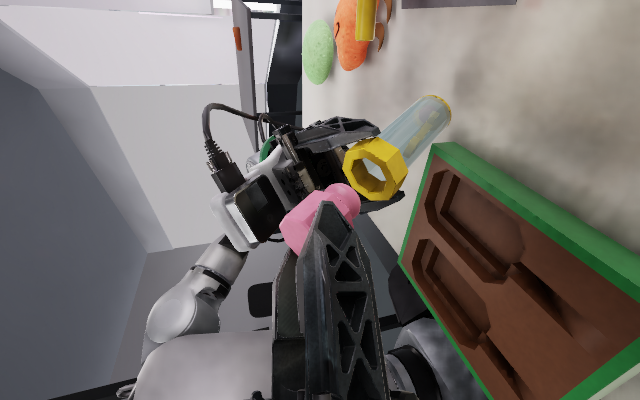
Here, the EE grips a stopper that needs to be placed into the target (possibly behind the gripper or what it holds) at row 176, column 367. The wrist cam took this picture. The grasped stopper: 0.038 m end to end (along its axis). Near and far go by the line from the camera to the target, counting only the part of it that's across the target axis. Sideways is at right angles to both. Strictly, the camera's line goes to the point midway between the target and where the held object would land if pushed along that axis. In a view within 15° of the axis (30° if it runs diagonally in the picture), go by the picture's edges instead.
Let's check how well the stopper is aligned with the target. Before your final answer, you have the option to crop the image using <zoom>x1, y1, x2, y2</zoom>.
<zoom>270, 120, 430, 280</zoom>
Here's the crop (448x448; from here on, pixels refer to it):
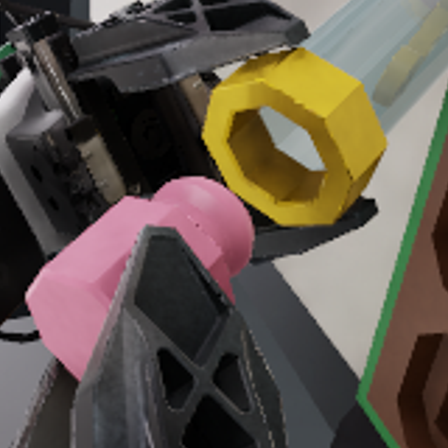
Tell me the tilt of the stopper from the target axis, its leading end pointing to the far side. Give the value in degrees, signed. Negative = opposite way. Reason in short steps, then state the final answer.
If it were straight, the stopper would be seen about 57° from end-on
It's seen about 50° from end-on
Its rear end leans 57 - 50 = 7° to the near side, so its leading end points to the far side
Answer: 7
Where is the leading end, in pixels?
[212, 217]
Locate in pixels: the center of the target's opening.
[272, 158]
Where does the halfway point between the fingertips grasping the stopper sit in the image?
[120, 273]
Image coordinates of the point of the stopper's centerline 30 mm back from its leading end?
[116, 313]
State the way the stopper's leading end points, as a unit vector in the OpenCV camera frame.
[0.60, -0.55, 0.58]
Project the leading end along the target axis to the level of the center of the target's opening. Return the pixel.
[276, 155]
